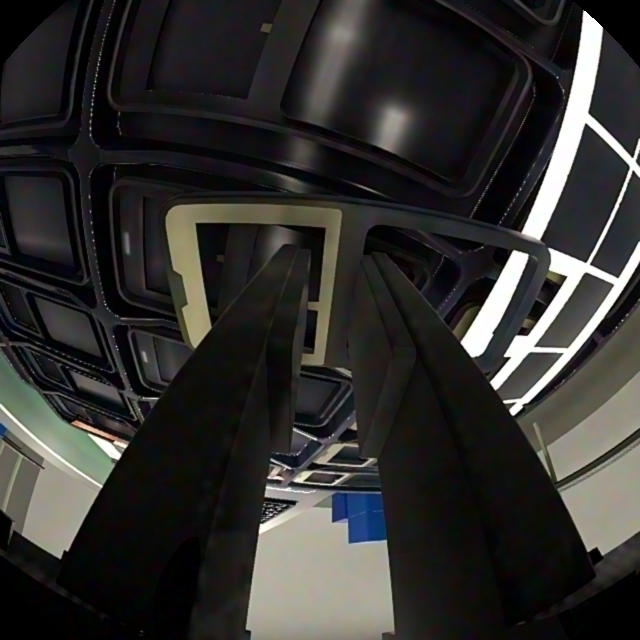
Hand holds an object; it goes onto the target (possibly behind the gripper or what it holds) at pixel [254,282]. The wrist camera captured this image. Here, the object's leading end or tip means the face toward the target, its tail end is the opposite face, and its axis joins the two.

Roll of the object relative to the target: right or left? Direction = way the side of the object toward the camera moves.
left
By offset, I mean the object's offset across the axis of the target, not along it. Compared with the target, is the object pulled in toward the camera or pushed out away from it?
Pulled in
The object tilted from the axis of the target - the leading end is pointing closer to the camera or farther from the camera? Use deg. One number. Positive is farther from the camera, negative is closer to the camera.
5
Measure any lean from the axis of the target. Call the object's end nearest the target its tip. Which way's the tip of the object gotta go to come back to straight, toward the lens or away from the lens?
Toward
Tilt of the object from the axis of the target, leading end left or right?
right
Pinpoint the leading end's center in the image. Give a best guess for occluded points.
[363, 291]
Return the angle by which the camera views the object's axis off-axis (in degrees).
32°
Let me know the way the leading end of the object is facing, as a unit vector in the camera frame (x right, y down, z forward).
[0.03, -0.61, 0.79]
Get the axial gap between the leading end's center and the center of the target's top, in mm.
10.9 mm
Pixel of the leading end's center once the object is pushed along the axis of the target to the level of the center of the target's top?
[359, 269]
